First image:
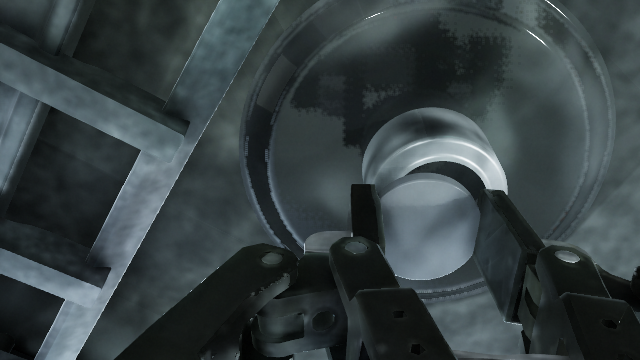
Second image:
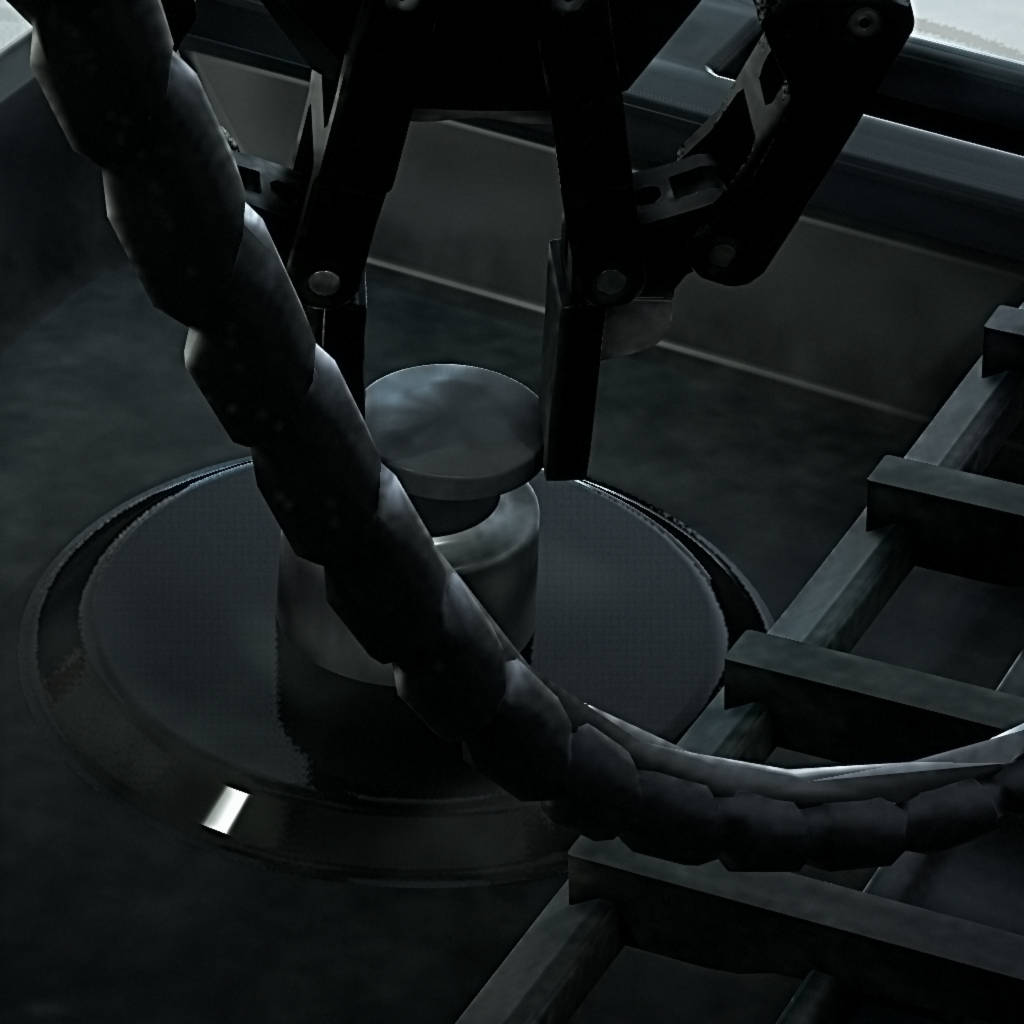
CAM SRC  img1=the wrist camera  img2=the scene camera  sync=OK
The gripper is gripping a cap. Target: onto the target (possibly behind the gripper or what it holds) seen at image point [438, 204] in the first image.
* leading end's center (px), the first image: (421, 223)
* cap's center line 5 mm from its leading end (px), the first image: (423, 231)
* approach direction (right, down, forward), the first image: [0.03, -0.47, 0.88]
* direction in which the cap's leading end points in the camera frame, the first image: [0.02, -0.42, 0.91]
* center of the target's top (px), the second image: (413, 489)
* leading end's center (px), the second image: (449, 445)
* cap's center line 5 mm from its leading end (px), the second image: (451, 421)
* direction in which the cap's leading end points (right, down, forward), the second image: [-0.06, 0.81, 0.59]
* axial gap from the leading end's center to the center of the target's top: 7.7 mm
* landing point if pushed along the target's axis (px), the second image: (447, 483)
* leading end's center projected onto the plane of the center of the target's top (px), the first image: (417, 210)

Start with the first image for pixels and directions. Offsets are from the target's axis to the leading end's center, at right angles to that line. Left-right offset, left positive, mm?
6.6 mm

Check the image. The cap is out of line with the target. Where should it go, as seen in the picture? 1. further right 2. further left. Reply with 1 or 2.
1

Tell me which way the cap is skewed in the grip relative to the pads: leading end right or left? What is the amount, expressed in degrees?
0°

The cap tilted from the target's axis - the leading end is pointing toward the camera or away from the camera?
away

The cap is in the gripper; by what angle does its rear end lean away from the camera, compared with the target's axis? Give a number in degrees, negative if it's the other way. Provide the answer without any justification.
-3

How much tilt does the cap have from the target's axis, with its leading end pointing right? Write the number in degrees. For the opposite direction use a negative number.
-2

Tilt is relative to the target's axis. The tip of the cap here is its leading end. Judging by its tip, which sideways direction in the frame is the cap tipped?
Left
